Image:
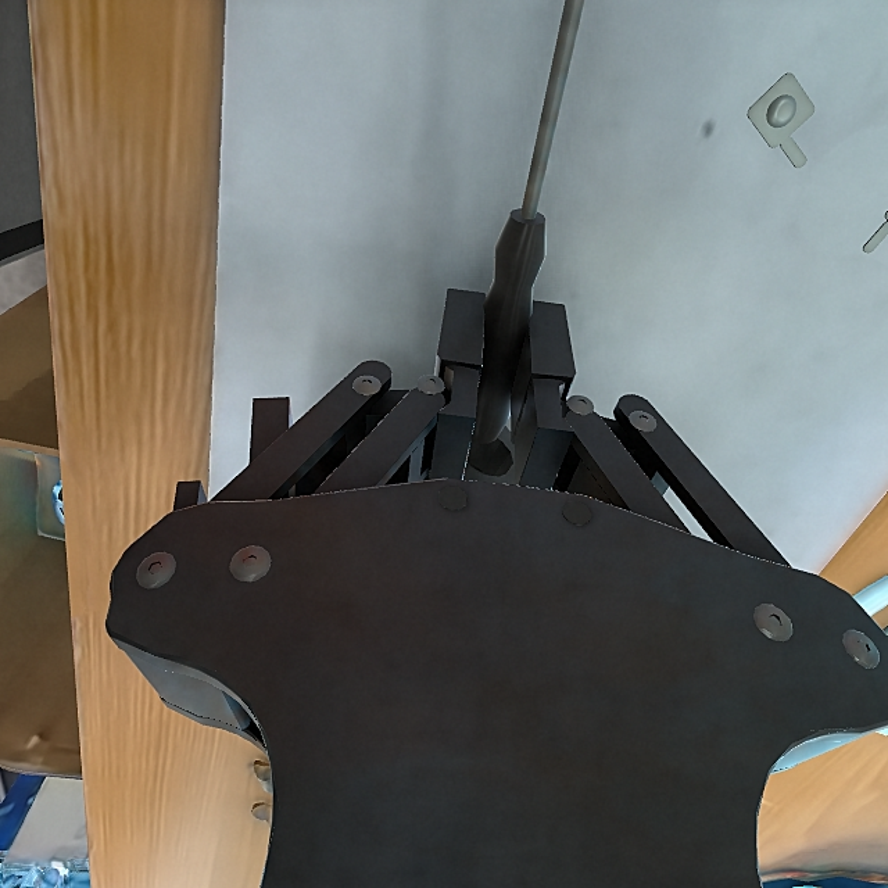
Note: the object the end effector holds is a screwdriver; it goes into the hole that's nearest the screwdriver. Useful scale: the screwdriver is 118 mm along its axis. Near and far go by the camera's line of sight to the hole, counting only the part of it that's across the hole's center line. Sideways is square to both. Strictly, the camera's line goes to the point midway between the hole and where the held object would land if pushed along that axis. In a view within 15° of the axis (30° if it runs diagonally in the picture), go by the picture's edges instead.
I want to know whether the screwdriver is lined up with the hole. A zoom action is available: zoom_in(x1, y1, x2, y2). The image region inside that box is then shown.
zoom_in(390, 310, 610, 530)
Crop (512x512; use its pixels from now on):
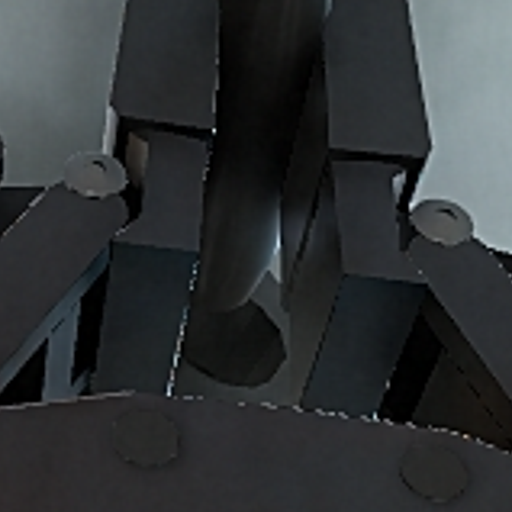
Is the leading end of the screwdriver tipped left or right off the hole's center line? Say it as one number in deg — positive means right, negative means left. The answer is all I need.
14
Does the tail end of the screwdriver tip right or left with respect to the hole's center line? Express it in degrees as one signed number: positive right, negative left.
-14
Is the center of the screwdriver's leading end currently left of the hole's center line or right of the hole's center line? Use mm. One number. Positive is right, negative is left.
-3.5
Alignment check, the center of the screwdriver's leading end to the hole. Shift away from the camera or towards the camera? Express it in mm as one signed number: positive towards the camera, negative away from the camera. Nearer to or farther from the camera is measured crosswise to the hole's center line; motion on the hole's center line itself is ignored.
3.4
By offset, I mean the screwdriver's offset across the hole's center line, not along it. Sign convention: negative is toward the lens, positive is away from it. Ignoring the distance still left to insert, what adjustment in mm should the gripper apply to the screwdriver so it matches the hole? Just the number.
-3.4
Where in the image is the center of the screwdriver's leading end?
(209, 289)
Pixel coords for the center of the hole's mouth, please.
(225, 333)
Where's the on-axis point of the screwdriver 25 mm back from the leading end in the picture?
(256, 76)
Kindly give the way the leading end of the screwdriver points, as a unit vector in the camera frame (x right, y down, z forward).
[-0.11, 0.70, 0.71]
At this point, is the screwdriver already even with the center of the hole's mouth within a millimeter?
Yes
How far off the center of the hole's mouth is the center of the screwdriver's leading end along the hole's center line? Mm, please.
0.7 mm
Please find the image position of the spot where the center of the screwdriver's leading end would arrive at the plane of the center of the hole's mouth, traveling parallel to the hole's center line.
(206, 294)
